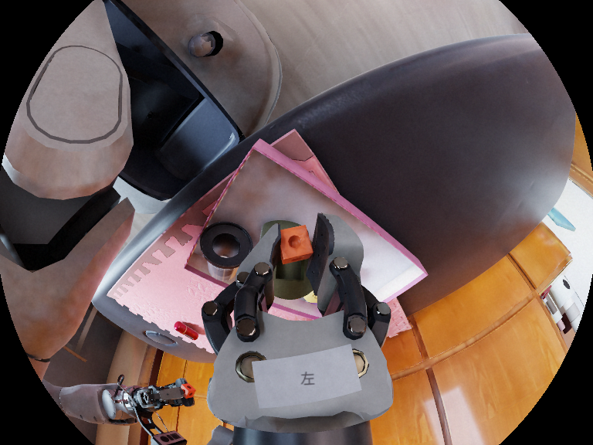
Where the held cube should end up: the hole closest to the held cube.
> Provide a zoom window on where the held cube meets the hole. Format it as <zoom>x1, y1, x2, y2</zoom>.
<zoom>230, 200, 330, 300</zoom>
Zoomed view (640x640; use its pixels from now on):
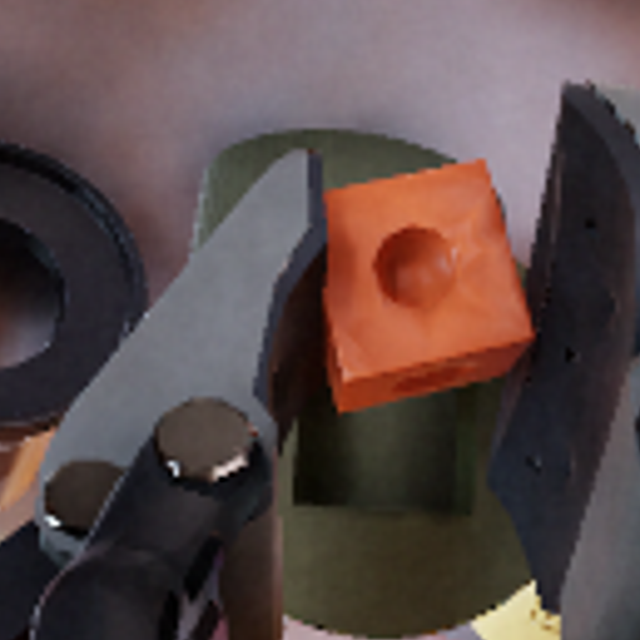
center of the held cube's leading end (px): x=401, y=312
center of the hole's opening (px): x=388, y=420
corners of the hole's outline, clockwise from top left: x=303, y=322, x=480, y=338, x=473, y=516, x=291, y=504
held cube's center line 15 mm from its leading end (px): x=413, y=278
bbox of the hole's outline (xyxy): [291, 322, 480, 516]
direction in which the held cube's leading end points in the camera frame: [-0.10, 0.35, 0.93]
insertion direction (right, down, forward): [-0.20, 0.31, 0.93]
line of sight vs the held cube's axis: 14 degrees

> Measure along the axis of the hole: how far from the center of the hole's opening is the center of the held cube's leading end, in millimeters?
Hard to tell when looking along the axis: probably 14 to 32 mm. A side view would help.
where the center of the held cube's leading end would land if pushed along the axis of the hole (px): x=372, y=342
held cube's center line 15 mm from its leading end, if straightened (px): x=427, y=285

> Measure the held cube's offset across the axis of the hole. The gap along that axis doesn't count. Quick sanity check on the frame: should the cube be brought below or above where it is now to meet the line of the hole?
Below

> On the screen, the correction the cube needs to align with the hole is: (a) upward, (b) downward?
(b) downward

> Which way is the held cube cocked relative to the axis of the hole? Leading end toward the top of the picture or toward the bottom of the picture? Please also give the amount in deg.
down, 2 degrees

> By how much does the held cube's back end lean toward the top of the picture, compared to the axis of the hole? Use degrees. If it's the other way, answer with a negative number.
2

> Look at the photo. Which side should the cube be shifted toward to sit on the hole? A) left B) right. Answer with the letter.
B

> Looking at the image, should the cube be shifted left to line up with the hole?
No

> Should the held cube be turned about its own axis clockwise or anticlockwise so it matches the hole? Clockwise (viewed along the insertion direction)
clockwise

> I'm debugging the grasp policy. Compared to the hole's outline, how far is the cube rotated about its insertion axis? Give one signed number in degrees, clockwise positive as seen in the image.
-17°

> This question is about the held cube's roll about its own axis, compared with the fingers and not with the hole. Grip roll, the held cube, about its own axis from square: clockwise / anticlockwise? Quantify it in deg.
anticlockwise, 15 degrees

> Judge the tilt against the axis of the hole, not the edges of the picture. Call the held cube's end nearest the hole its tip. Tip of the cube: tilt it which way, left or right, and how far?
6° to the left

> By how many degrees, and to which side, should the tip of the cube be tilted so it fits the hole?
6° to the left
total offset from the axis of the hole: 10.4 mm
